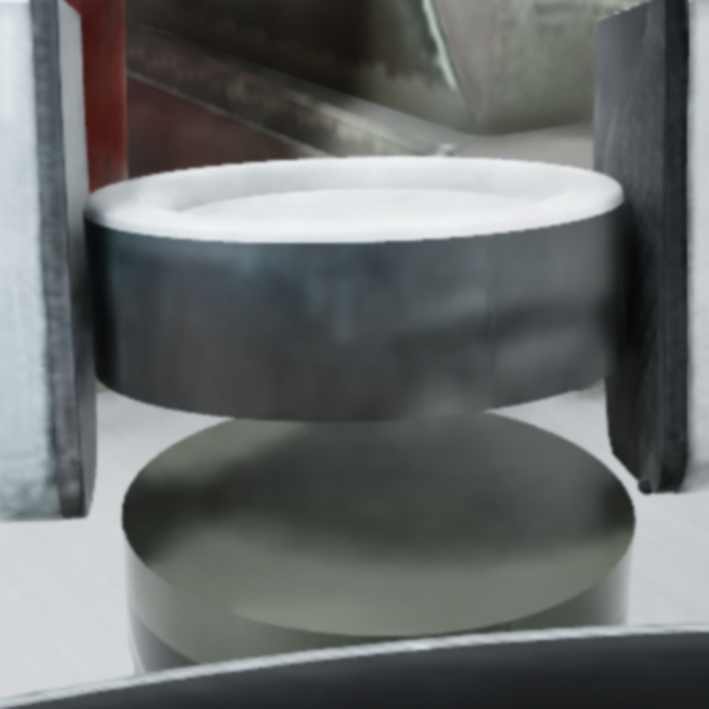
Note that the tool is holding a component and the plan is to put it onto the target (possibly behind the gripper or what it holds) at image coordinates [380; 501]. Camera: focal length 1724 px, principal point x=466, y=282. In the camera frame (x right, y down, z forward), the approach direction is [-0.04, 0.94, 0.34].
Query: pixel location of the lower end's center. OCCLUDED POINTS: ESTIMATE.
x=361, y=353

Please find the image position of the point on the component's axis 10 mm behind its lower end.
x=358, y=225

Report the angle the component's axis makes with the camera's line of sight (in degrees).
77 degrees

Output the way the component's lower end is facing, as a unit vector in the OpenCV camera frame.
[0.02, 0.98, 0.19]

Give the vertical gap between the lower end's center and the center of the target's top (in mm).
12.4 mm

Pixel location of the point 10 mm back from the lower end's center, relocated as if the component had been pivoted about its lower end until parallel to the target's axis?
x=364, y=230

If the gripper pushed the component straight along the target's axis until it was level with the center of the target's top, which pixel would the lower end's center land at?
x=359, y=496

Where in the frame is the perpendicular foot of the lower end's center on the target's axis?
x=383, y=356

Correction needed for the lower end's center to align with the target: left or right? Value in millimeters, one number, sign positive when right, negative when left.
1.7

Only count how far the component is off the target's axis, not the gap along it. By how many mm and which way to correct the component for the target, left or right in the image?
1.7 mm right

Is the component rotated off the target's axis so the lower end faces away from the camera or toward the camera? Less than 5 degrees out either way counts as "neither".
toward

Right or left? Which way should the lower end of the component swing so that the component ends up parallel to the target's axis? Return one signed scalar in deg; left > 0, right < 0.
3

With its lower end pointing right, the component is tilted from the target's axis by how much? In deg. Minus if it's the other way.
3
